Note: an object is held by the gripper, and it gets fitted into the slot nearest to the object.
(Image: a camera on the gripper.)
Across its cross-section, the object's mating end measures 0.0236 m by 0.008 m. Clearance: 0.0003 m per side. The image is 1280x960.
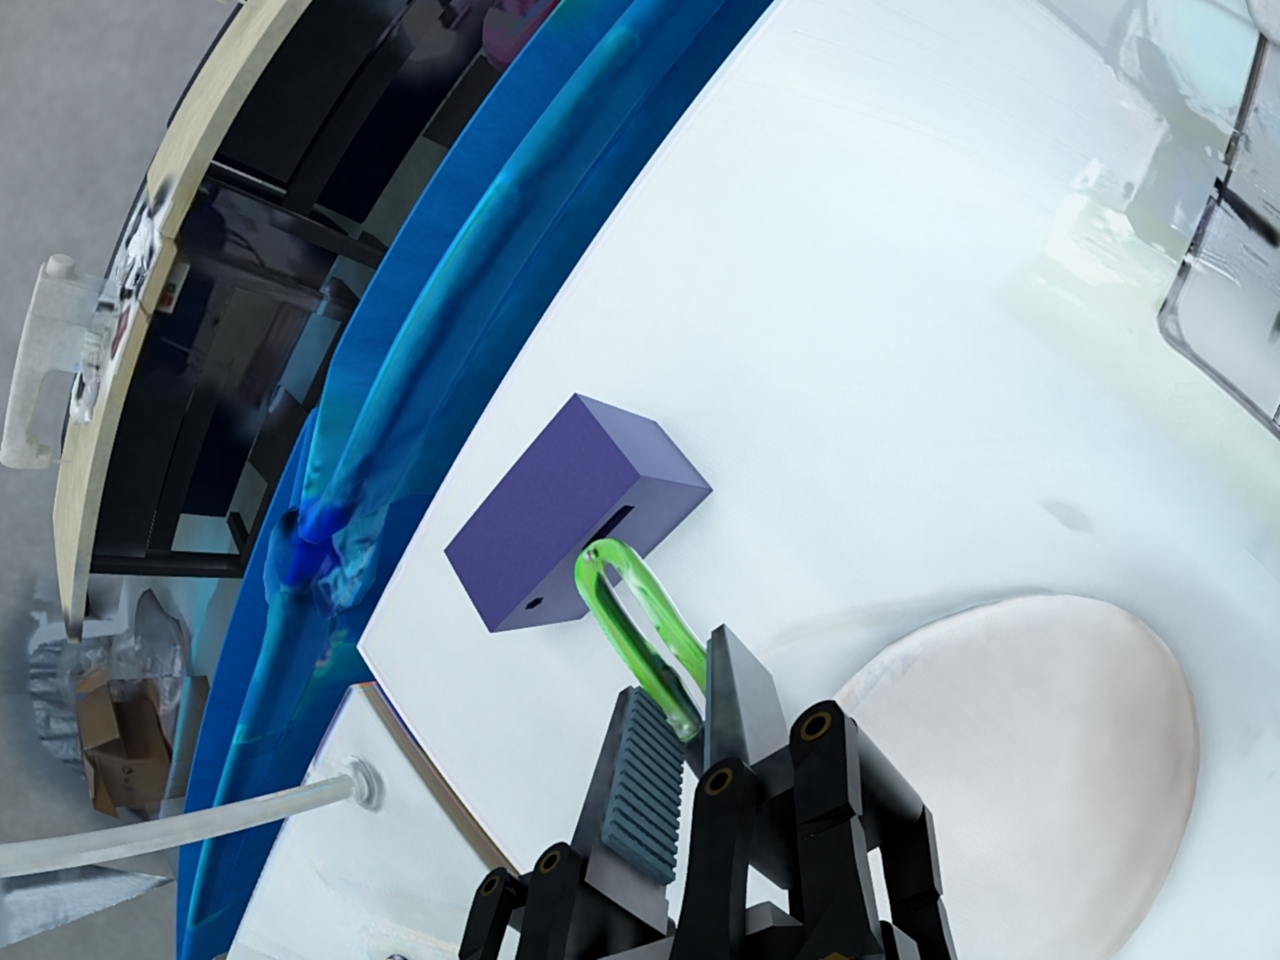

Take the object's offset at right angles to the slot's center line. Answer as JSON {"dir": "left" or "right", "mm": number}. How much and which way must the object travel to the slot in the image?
{"dir": "right", "mm": 8.1}

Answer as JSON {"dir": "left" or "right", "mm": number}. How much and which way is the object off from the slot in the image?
{"dir": "left", "mm": 8.1}

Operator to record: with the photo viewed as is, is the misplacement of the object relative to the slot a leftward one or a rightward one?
Leftward

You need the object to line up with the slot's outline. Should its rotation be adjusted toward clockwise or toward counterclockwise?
It should be adjusted toward counterclockwise.

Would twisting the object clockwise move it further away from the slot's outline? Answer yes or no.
Yes

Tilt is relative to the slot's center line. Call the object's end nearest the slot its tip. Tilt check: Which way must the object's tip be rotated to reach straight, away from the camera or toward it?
The tip must be rotated 3° toward the camera.

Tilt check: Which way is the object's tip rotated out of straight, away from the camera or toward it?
The tip is rotated 3° away from the camera.

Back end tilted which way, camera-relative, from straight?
Toward the camera.

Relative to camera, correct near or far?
Far

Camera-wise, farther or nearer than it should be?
Nearer

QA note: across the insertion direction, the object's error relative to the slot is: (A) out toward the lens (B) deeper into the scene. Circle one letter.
A

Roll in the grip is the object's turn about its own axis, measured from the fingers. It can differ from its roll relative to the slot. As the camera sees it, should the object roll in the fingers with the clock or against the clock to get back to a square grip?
against the clock

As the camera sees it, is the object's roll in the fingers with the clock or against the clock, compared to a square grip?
with the clock
